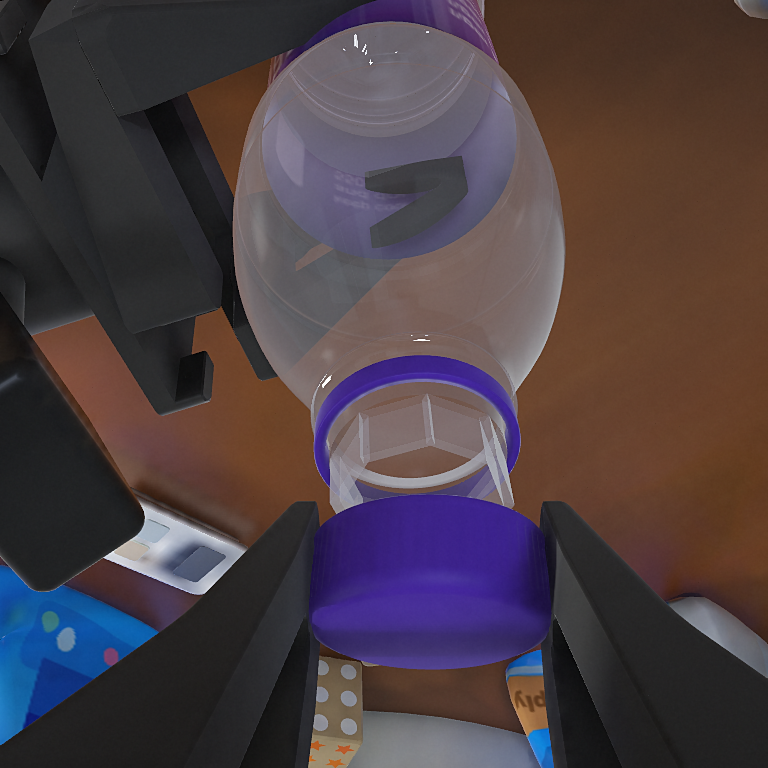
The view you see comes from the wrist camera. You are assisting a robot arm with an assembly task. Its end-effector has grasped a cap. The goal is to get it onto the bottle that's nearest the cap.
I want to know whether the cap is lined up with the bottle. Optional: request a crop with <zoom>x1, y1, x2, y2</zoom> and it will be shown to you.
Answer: <zoom>250, 410, 580, 740</zoom>
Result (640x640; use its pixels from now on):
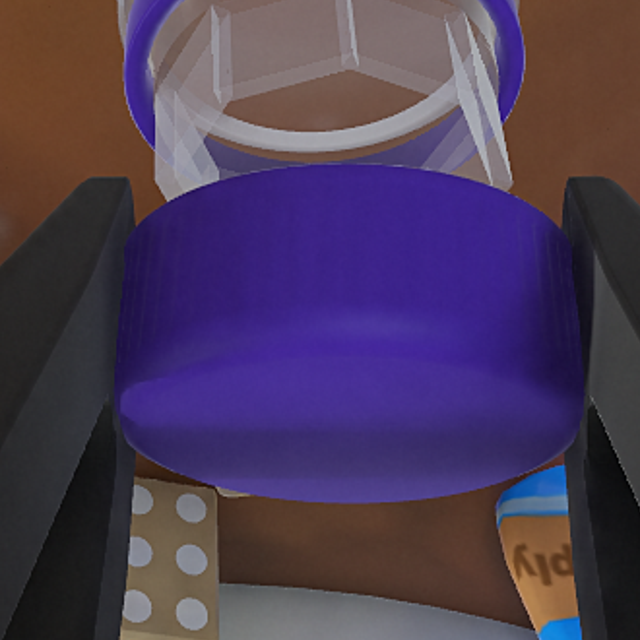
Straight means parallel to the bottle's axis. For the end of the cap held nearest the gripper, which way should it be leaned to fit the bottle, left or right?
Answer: right
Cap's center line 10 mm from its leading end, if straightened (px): (358, 395)
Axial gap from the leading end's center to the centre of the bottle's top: 6.3 mm
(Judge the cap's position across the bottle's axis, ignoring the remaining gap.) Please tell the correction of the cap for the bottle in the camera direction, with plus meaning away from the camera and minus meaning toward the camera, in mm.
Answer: -1.1 mm
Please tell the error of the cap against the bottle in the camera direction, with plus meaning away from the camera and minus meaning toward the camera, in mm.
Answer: +1.1 mm
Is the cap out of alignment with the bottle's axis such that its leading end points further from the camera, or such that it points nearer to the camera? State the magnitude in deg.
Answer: Nearer, 13.5 degrees
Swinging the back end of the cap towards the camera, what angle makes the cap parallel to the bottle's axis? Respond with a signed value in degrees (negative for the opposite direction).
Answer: +13.5
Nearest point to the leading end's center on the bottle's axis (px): (341, 256)
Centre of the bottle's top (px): (335, 183)
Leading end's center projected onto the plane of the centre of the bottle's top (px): (339, 193)
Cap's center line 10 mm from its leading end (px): (347, 414)
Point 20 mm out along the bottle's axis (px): (357, 438)
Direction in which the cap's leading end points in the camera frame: [0.02, -0.82, 0.57]
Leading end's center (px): (346, 266)
